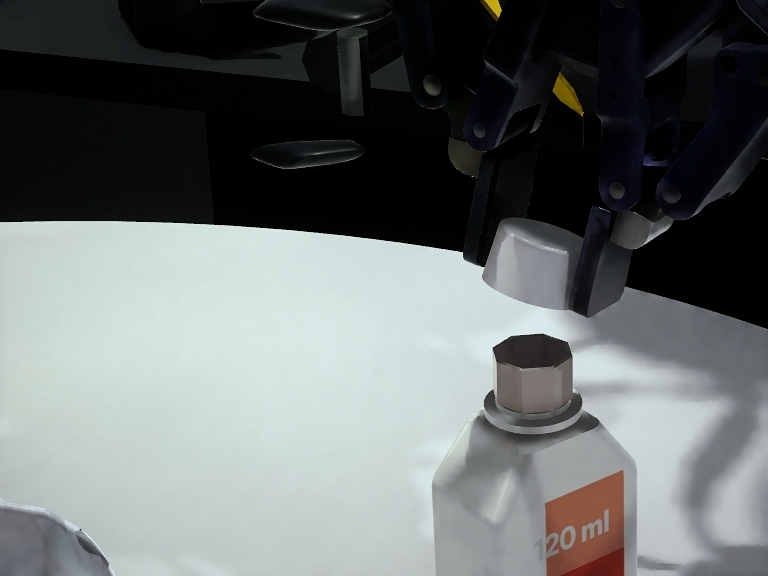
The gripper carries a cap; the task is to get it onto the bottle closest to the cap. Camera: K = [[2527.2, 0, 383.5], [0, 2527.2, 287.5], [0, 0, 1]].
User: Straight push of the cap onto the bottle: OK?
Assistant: No. Swing the cap's upper end 18° to the left and 11° nearer to the camera, pivoting on its lower end. Then slide it straight on.
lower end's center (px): [530, 290]
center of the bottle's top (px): [532, 351]
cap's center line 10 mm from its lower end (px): [539, 259]
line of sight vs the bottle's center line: 62°
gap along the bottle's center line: 20.6 mm
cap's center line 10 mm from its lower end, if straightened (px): [529, 260]
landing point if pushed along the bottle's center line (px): [531, 351]
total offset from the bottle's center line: 0.5 mm
